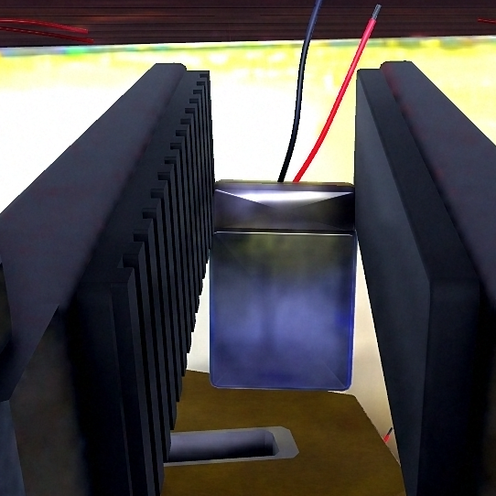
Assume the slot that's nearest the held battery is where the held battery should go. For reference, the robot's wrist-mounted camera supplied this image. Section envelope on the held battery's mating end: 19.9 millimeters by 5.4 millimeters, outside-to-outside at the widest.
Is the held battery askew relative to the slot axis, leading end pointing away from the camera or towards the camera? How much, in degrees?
Away, 1°

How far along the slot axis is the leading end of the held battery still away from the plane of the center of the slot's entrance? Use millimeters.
10.9 mm

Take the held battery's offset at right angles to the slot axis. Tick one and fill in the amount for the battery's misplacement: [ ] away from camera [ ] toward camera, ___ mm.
Toward camera, 2.5 mm

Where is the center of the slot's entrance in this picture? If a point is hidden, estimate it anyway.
(198, 446)

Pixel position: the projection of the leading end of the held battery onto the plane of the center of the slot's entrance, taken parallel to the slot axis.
(279, 454)

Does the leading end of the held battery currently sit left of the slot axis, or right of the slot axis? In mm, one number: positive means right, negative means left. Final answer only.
+11.8

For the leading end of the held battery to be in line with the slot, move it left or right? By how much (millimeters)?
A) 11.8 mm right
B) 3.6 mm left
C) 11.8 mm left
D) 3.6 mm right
C

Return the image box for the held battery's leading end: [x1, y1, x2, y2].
[208, 375, 351, 393]

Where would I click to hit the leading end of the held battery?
(280, 384)

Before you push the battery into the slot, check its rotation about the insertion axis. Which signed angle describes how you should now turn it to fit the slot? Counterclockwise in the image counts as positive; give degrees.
+11°

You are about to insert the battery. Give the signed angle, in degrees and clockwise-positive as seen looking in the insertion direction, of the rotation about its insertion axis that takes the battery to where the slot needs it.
-11°

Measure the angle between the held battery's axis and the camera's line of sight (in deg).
67°

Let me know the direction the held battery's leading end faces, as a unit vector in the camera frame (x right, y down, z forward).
[-0.02, 0.97, 0.26]

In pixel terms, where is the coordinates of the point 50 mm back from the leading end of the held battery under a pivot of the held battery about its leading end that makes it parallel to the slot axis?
(288, 19)
